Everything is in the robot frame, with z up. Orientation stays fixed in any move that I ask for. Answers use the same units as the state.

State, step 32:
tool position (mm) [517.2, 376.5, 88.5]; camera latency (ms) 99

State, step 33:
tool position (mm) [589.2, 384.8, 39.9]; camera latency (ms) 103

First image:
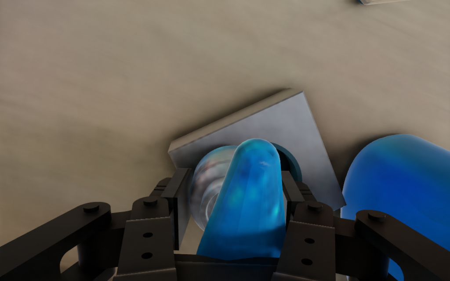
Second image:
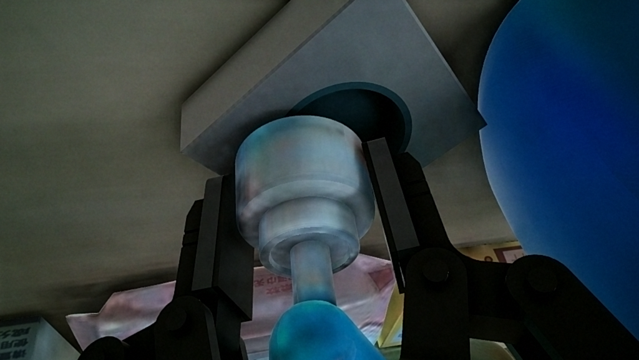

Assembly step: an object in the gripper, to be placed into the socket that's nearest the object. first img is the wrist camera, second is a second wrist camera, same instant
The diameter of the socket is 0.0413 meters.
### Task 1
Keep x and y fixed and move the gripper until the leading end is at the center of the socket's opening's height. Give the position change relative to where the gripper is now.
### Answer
[0.0, 0.0, -5.0]
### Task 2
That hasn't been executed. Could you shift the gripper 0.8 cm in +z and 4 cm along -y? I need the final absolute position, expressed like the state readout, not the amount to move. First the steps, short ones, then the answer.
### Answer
Now at [589.2, 384.8, 39.9]
Move by [0.0, -40.0, 8.0]
x: 589.2 + 0.0 = 589.2
y: 384.8 - 40.0 = 344.8
z: 39.9 + 8.0 = 47.9
Final answer: [589.2, 344.8, 47.9]
